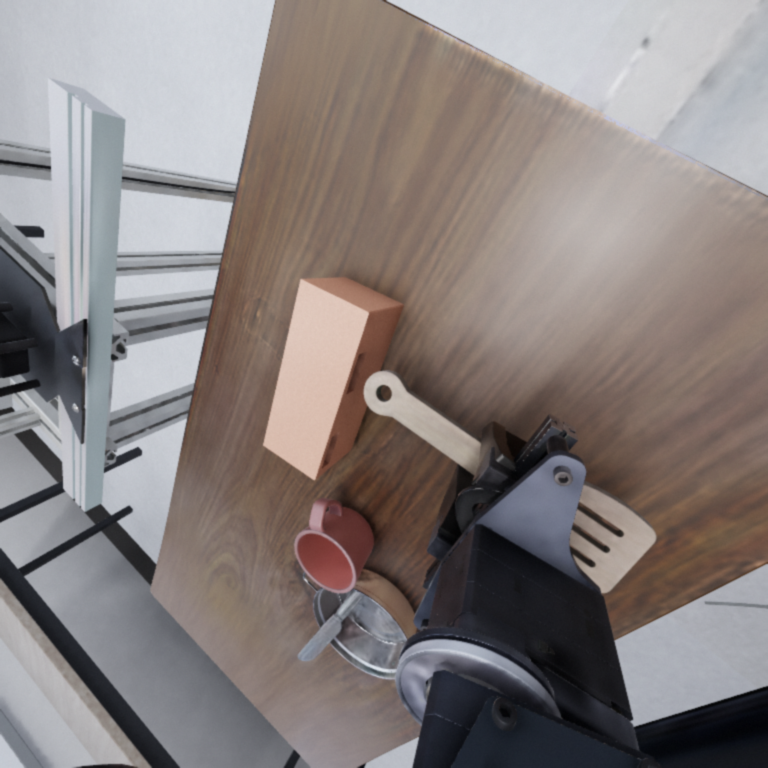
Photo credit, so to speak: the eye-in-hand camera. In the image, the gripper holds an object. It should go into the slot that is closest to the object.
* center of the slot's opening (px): (356, 373)
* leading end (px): (368, 380)
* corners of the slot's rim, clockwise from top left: (359, 354), (366, 351), (353, 390), (345, 394)
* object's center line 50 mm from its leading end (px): (440, 431)
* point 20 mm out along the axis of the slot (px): (384, 388)
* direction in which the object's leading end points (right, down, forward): [-0.79, -0.54, 0.29]
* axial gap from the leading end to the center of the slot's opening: 1.05 cm
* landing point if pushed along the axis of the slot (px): (353, 372)
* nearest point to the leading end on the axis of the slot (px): (370, 381)
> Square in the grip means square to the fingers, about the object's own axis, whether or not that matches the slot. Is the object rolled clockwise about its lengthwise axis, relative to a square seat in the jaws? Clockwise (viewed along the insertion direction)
yes
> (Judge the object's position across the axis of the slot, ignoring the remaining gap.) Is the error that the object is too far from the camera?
No
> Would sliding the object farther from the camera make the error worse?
No
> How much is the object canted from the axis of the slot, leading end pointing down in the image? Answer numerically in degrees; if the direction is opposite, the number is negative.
-6
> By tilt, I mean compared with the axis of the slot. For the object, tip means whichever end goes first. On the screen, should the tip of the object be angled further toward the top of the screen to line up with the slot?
No
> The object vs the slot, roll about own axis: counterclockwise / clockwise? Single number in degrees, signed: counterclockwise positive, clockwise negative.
-11
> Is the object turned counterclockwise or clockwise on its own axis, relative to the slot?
clockwise
